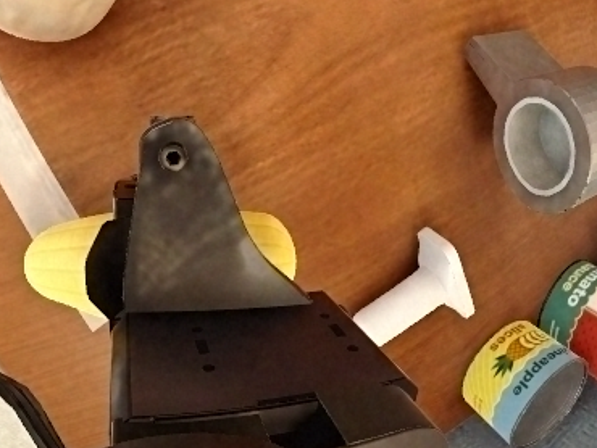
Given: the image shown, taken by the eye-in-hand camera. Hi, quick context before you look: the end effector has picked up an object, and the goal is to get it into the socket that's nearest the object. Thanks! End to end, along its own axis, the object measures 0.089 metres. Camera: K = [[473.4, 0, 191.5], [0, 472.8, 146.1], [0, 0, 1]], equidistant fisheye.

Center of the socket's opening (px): (537, 147)
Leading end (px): (295, 258)
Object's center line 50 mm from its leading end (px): (135, 264)
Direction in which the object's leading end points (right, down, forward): [0.99, -0.06, -0.11]
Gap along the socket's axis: 106.3 mm
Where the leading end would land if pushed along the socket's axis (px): (532, 176)

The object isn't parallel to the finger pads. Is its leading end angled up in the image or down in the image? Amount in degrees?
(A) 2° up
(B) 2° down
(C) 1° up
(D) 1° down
A

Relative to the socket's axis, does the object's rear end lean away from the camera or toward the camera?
Away

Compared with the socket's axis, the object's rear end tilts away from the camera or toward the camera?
Away

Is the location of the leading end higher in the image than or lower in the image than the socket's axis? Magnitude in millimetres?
Lower, 10.1 mm

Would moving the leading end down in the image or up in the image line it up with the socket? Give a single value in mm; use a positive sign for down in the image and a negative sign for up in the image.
-10.1

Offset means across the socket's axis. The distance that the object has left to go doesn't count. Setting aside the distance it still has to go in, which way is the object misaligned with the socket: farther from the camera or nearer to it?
Farther

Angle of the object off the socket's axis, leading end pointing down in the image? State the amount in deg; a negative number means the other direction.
12

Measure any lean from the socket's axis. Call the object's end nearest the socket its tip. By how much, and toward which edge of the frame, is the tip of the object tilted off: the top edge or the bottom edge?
12° toward the bottom edge
